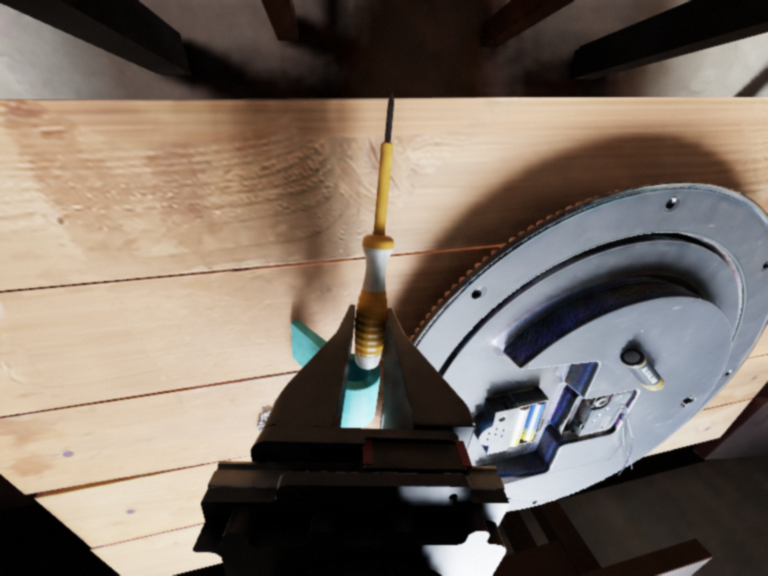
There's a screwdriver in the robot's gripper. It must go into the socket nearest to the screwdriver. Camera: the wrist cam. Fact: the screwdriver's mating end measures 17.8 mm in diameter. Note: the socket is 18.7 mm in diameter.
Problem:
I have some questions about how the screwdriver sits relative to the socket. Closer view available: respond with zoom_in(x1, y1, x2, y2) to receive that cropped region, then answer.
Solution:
zoom_in(300, 240, 460, 400)
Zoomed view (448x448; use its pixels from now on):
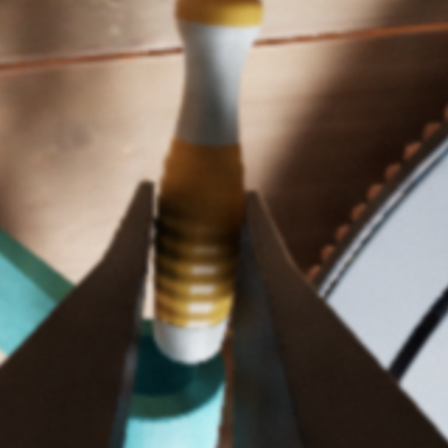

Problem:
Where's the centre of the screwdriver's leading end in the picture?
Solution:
x=187, y=349

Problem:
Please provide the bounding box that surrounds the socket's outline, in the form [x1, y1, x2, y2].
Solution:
[110, 335, 197, 396]

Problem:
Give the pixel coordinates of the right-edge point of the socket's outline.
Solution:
x=197, y=367

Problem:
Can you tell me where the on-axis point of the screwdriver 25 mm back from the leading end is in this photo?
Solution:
x=197, y=242

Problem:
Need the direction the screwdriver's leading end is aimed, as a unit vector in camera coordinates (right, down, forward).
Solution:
[-0.10, 0.95, 0.29]

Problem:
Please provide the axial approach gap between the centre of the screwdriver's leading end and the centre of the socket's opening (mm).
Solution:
4 mm

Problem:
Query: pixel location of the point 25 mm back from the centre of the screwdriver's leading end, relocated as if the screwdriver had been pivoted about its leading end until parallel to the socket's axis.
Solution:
x=198, y=252

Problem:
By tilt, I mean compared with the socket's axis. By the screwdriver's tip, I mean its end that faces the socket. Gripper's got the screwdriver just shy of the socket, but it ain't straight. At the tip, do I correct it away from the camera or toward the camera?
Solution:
Away

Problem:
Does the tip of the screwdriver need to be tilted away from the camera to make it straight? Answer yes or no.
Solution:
yes

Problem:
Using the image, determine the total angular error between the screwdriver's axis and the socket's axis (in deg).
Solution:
9°
